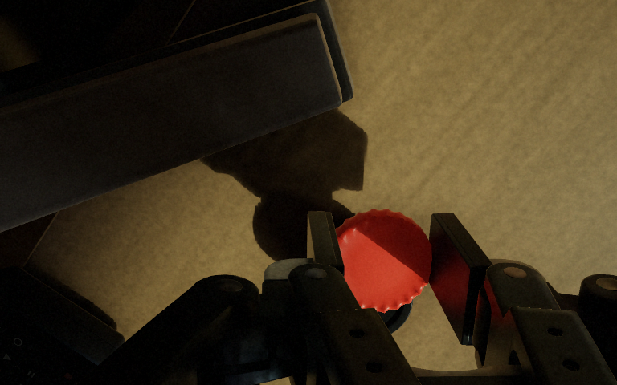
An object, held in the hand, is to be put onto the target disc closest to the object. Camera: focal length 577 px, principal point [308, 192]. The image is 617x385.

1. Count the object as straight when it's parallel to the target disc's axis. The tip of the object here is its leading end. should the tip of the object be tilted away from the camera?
no

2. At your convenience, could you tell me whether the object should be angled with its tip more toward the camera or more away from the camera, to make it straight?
Toward

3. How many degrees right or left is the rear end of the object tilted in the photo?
8° right.

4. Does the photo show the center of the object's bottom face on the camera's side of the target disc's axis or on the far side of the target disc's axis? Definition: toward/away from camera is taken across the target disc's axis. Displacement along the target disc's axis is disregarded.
camera's side

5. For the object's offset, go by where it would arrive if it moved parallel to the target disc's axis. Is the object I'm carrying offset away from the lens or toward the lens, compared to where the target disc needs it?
It's offset toward the lens.

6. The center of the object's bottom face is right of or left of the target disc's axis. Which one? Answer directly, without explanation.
right

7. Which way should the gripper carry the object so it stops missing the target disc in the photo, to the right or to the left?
It should carry it to the left.

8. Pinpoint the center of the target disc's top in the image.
[362, 300]

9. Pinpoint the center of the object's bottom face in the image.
[376, 256]

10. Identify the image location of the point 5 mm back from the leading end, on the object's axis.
[379, 264]

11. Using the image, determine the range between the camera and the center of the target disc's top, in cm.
18.9 cm

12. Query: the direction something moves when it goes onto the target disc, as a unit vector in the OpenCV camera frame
[0.08, -0.37, 0.92]

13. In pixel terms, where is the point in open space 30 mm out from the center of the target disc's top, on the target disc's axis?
[363, 360]

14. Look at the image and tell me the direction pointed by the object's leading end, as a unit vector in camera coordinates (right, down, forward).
[-0.05, -0.34, 0.94]

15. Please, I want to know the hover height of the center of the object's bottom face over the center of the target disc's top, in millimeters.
4.2

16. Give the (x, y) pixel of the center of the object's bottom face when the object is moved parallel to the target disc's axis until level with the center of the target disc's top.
[376, 250]

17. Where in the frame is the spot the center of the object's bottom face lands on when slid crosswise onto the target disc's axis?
[362, 307]
